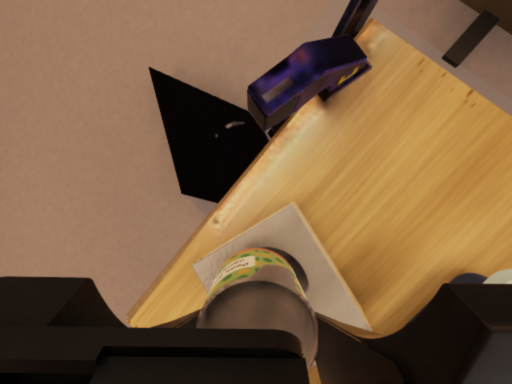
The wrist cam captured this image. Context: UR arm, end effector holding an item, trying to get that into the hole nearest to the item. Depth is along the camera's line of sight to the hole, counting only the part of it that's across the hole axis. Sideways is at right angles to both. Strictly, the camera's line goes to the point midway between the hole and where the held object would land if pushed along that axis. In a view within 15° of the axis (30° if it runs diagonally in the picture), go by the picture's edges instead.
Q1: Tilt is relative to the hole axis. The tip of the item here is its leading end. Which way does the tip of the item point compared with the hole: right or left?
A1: Left
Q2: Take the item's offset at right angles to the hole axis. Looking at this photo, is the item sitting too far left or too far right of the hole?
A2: It's sitting too far left.
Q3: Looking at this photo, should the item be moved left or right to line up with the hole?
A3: It should be moved right.
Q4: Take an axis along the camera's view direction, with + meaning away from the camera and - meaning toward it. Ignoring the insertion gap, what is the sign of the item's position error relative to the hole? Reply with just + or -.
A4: -
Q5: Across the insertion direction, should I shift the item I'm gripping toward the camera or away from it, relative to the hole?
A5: I should shift it away from the camera.
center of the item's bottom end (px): x=255, y=288
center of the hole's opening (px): x=267, y=287
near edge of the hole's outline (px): x=283, y=250
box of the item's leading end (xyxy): [214, 248, 297, 328]
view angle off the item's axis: 25°
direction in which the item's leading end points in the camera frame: [-0.01, -0.07, 1.00]
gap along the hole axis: 15.7 mm
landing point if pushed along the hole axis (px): x=259, y=281
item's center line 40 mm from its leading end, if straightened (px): x=242, y=316
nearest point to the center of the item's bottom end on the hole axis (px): x=264, y=296
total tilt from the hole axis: 12°
